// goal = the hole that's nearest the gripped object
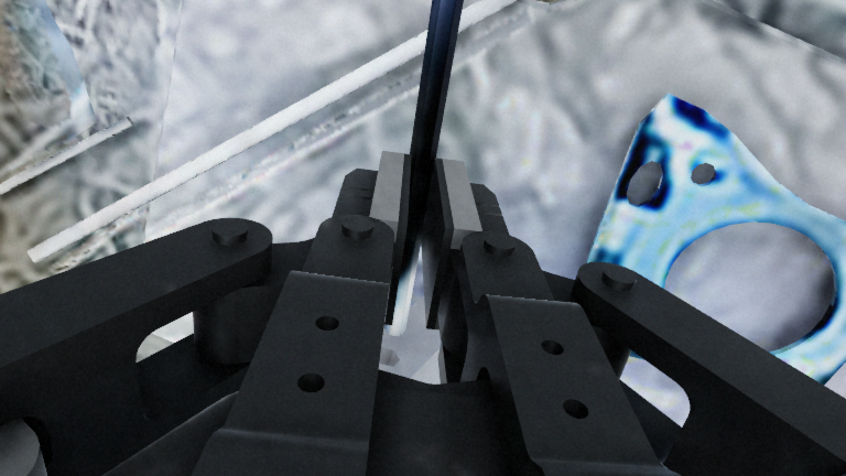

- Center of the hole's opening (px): (386, 356)
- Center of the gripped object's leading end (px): (394, 329)
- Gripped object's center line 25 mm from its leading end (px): (406, 255)
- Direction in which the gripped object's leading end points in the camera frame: [-0.15, 0.83, 0.55]
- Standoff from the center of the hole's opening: 5.6 mm
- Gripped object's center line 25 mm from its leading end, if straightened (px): (422, 256)
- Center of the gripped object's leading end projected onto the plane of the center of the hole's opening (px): (389, 344)
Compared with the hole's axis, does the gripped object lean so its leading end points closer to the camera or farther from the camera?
Farther
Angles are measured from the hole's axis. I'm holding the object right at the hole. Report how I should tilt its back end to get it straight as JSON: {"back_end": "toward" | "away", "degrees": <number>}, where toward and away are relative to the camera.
{"back_end": "away", "degrees": 5}
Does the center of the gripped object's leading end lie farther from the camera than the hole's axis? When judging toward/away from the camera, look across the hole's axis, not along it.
Yes
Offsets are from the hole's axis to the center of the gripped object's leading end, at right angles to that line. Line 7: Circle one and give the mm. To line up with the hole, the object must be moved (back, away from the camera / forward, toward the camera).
Forward, toward the camera, 5.2 mm
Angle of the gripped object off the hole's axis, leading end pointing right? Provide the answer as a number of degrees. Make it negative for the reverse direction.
9
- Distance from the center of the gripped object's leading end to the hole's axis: 5.3 mm
